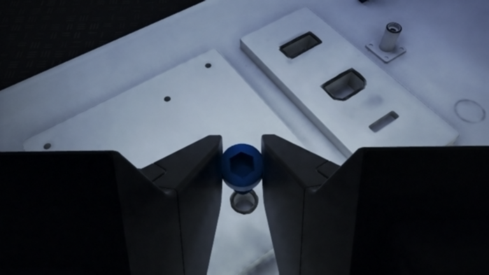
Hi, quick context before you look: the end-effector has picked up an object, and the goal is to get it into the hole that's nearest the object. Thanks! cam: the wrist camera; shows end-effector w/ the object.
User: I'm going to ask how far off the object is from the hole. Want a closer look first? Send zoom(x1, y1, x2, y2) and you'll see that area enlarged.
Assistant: zoom(140, 95, 320, 275)
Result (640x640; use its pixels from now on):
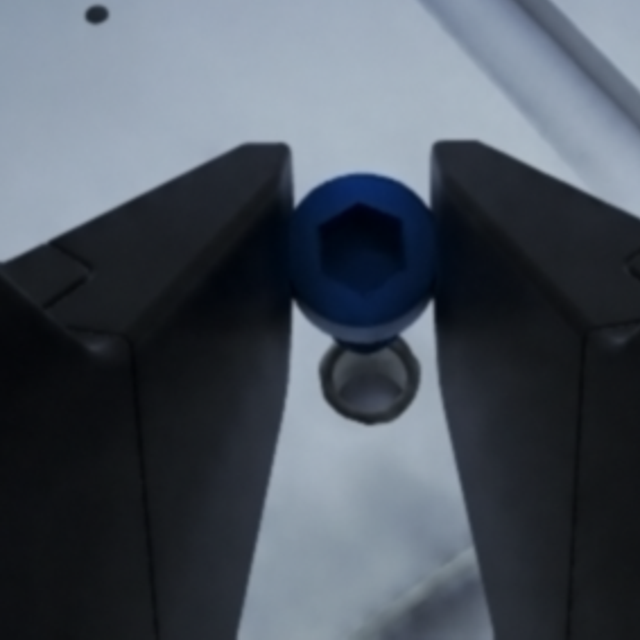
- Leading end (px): (364, 313)
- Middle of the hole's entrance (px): (369, 374)
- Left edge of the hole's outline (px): (332, 376)
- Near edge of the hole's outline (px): (371, 410)
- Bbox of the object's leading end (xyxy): [323, 272, 405, 354]
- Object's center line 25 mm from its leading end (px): (362, 255)
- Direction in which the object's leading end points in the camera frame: [0.00, 0.30, 0.95]
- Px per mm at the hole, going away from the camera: 7.7
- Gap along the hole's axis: 30 mm
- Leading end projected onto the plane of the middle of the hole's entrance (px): (369, 424)

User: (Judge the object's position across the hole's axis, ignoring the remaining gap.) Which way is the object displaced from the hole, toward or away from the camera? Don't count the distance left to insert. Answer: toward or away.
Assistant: toward

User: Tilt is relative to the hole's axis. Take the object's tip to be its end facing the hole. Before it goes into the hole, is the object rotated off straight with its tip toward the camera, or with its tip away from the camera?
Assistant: It's rotated with its tip away from the camera.

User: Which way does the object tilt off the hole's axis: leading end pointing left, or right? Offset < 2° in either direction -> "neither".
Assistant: neither
